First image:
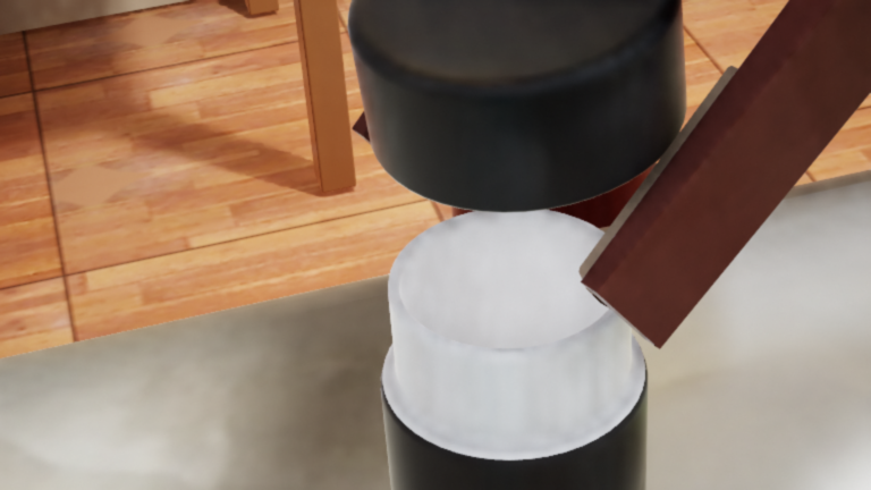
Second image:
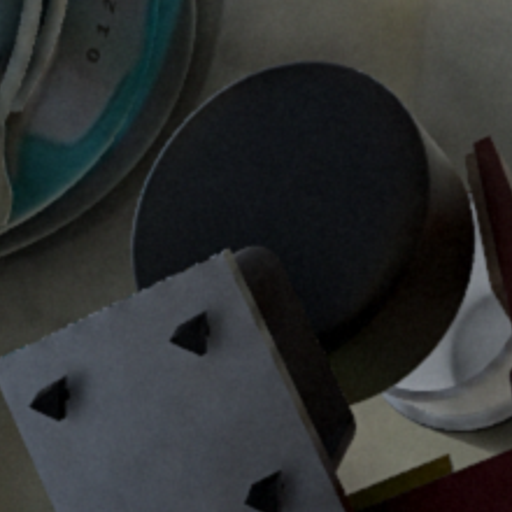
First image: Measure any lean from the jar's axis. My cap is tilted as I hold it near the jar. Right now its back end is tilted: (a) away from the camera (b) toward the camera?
b
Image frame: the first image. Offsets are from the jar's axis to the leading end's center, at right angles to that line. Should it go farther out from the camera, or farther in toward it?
Farther out from the camera, 3.1 mm.
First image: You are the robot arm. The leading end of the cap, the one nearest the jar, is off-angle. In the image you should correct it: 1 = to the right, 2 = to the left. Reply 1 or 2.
2
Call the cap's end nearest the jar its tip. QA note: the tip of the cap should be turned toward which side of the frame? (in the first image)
Left
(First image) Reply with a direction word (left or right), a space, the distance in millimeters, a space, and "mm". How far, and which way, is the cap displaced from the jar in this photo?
right 3.9 mm
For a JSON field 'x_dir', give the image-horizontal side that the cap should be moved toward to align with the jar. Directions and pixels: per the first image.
left
